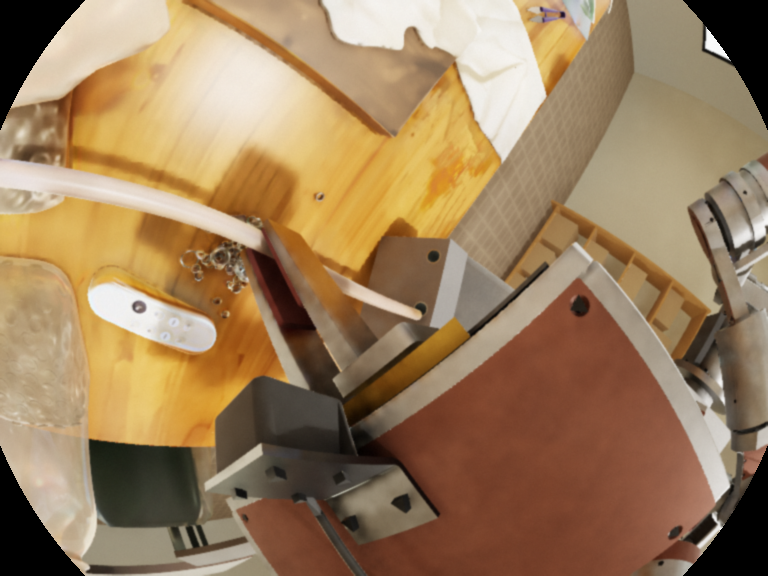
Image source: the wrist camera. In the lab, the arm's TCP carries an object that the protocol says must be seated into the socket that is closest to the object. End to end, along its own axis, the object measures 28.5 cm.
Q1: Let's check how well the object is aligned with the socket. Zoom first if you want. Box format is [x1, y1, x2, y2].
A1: [370, 270, 470, 370]
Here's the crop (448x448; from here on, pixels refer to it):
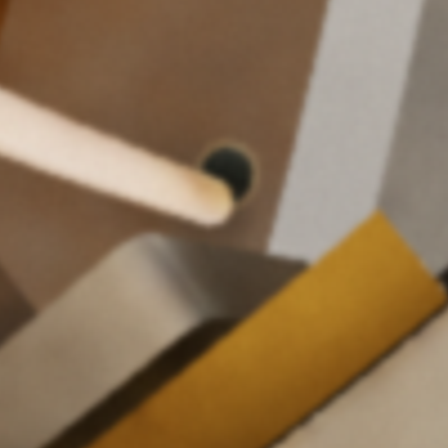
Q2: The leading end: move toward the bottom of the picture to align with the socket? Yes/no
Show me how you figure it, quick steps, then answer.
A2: Leading end at [211, 202], socket at [226, 175]
Gap along the axis ≈ 2.7 mm
Pushed straight in, it lands at [219, 204]
Its miss has a component of 29.7 px toward the bottom of the picture
Scale that way ≈ 5.33 px/mm
Offset = 29.7 / 5.33 = 5.6 mm
Answer: No
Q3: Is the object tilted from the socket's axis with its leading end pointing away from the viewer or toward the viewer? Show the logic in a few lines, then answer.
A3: If it were straight, the object would be seen about 33° from end-on
It's seen about 27° from end-on
Its rear end leans 33 - 27 = 6° toward the viewer, so its leading end points away from the viewer
Answer: Away
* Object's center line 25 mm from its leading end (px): [147, 179]
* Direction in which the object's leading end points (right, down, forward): [0.53, 0.24, 0.81]
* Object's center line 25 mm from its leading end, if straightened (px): [136, 178]
